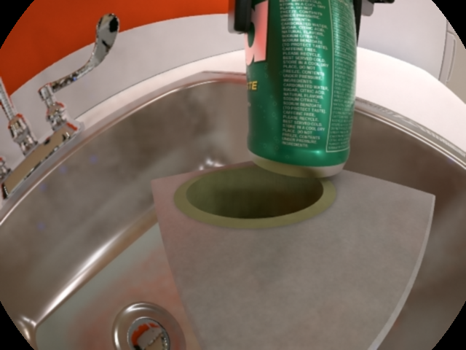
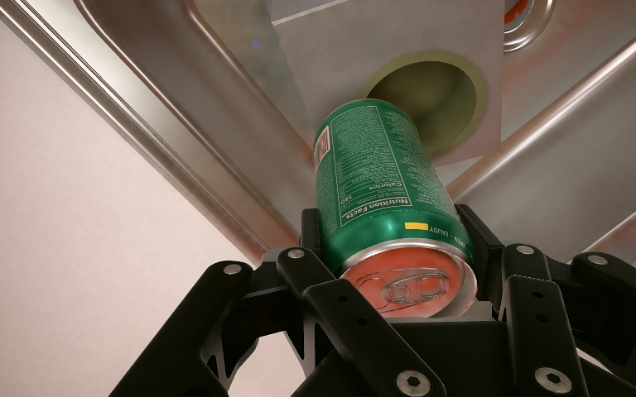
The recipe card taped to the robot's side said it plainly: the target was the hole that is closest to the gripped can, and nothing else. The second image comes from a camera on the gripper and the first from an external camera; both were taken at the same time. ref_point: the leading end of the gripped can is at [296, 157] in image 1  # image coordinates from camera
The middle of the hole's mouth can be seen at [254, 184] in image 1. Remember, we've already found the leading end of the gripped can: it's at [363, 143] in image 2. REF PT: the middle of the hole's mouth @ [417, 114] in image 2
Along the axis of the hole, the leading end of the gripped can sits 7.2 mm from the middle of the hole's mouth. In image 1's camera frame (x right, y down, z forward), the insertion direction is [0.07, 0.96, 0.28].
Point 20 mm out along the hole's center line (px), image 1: [252, 138]
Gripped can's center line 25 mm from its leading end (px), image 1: [300, 110]
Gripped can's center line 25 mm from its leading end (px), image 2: [370, 169]
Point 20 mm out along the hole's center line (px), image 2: [426, 138]
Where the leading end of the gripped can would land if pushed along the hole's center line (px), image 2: [362, 134]
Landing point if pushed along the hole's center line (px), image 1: [296, 170]
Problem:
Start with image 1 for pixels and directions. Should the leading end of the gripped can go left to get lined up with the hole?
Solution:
Yes
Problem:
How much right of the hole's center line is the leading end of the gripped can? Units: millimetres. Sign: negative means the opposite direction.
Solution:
20.8
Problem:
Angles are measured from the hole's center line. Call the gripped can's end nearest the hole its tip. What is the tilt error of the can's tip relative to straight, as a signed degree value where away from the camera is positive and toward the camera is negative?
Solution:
+8.2°
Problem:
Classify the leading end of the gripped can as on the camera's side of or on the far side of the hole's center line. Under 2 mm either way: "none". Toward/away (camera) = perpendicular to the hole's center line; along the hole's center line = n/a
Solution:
Far side
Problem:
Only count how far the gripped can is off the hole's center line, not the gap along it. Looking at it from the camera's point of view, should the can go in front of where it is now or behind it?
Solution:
front
